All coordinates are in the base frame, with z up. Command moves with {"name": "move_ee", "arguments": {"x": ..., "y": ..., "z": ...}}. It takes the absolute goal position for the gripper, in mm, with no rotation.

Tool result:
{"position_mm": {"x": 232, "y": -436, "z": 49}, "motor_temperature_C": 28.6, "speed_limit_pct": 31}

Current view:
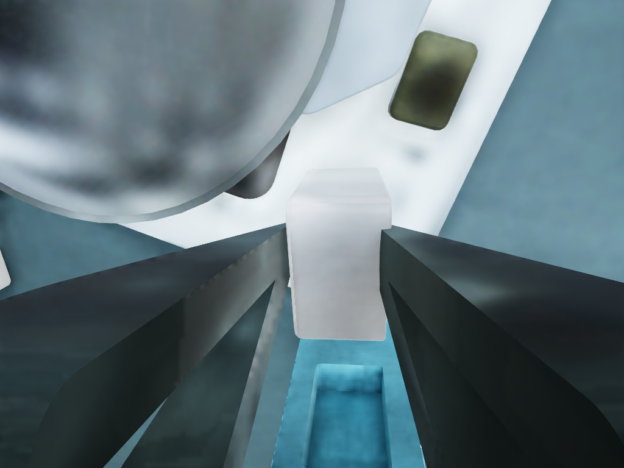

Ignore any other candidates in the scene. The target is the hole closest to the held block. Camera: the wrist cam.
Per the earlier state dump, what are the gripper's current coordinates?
{"x": 232, "y": -436, "z": 49}
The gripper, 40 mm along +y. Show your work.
Now at {"x": 232, "y": -436, "z": 49}
Move by {"x": 0, "y": 40, "z": 0}
x: 232 + 0 = 232
y: -436 + 40 = -396
z: 49 + 0 = 49
So: {"name": "move_ee", "arguments": {"x": 232, "y": -396, "z": 49}}
